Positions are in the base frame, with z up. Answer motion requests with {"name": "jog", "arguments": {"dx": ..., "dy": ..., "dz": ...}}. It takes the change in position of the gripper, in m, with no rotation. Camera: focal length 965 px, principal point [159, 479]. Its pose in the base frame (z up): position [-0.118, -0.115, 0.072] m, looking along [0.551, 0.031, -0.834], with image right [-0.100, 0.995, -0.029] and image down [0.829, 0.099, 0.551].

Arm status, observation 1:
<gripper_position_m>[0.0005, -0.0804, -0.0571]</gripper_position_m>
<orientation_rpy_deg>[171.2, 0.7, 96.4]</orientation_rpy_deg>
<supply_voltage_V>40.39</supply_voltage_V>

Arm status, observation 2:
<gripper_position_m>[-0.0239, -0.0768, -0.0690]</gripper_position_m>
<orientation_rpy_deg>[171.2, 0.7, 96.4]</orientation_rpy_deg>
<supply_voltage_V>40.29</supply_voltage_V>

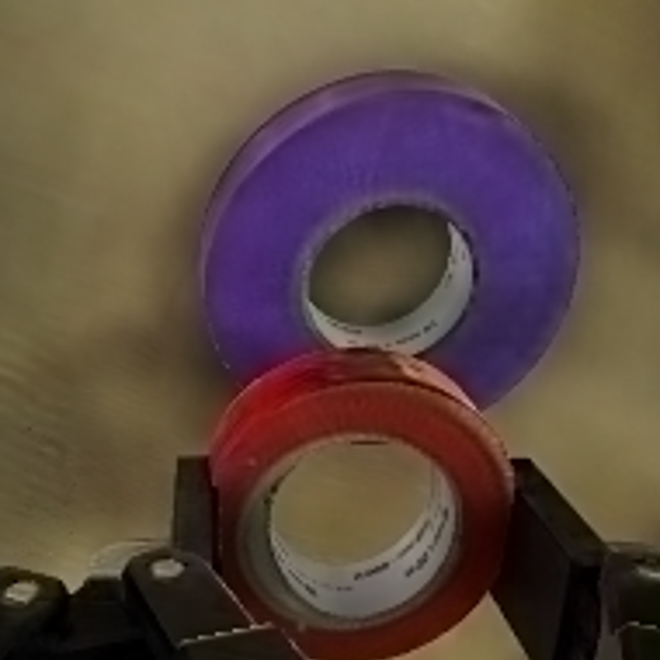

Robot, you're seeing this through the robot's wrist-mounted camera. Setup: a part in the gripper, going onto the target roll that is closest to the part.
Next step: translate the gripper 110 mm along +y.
{"name": "jog", "arguments": {"dx": 0.0000, "dy": 0.1100, "dz": 0.0000}}

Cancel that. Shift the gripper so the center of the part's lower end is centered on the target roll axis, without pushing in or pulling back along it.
{"name": "jog", "arguments": {"dx": -0.0228, "dy": 0.0098, "dz": 0.0000}}
